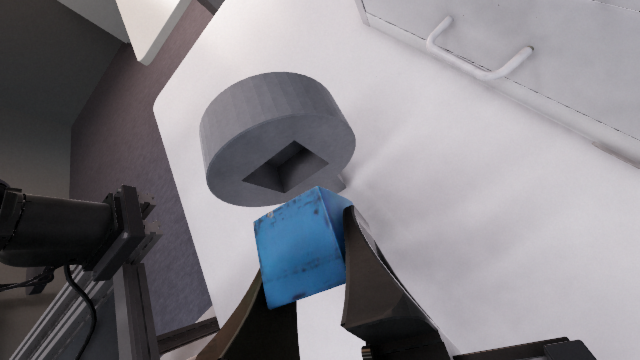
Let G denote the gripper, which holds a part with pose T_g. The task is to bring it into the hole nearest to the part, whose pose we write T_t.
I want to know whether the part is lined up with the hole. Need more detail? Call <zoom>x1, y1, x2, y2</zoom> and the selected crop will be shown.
<zoom>160, 60, 410, 310</zoom>
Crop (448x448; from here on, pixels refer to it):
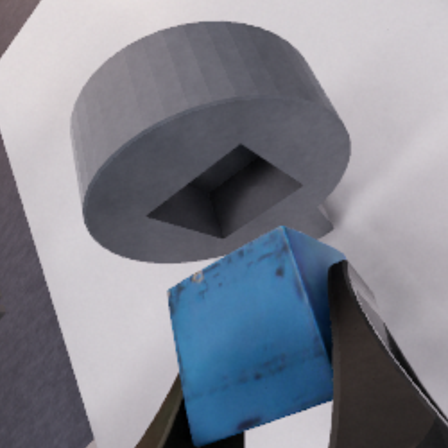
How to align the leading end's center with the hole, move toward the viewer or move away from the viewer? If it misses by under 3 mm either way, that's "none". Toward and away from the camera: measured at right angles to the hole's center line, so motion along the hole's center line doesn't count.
Away
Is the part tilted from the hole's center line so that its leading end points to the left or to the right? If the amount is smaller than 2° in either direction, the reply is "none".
Right
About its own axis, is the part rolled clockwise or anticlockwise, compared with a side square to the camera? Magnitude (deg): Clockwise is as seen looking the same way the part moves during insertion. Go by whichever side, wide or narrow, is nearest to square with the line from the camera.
Anticlockwise, 29°
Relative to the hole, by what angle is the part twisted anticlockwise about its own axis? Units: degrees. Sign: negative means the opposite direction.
0
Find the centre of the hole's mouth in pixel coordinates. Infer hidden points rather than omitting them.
(230, 199)
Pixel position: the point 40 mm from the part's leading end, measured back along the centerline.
(294, 379)
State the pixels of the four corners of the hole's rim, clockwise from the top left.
(144, 216), (240, 143), (304, 185), (223, 239)
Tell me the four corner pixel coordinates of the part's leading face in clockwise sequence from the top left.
(164, 289), (282, 222), (344, 251), (248, 299)
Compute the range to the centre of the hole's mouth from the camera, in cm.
17.5 cm
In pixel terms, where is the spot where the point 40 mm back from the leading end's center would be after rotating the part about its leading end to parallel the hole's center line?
(302, 376)
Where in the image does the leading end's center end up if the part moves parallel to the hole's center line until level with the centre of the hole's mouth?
(230, 184)
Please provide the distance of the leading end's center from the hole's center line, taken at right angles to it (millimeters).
11.8 mm
